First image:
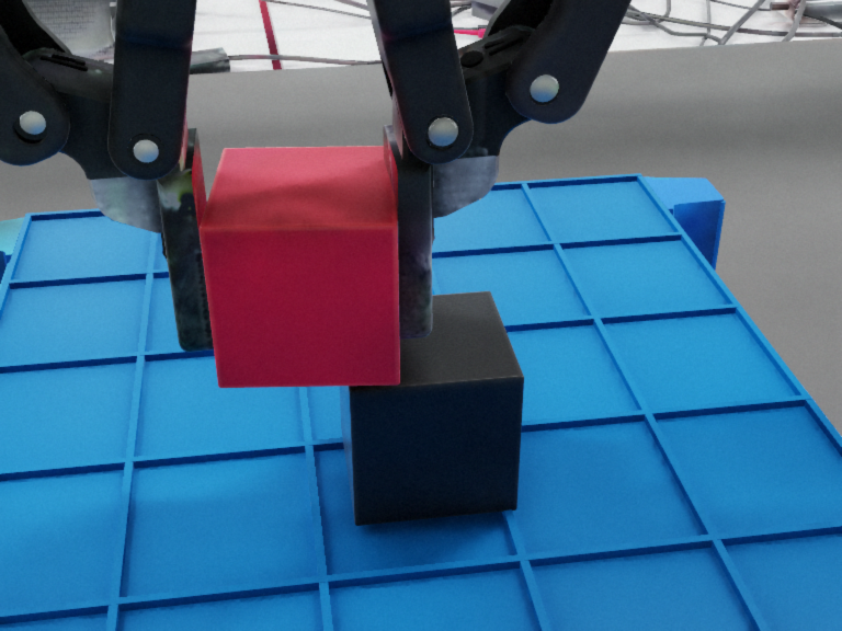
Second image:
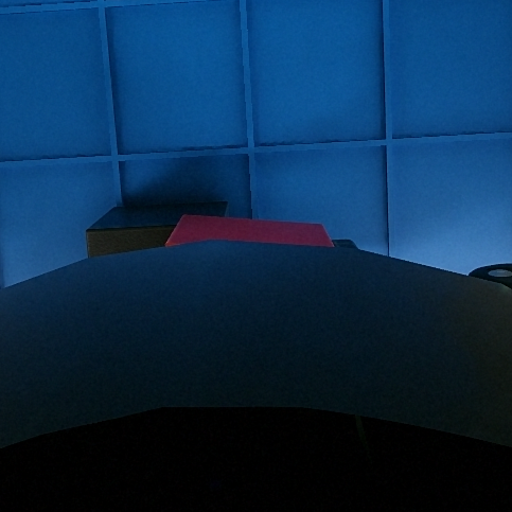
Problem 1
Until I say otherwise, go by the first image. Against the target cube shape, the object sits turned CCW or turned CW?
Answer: CW

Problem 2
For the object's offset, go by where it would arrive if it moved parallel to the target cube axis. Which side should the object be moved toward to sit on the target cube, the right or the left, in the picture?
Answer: right

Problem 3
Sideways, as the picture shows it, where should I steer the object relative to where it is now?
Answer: Further right

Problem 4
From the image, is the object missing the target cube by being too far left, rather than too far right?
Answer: Yes

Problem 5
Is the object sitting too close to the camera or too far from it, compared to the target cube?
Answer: Too close

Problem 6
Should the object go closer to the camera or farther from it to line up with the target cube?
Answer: Farther
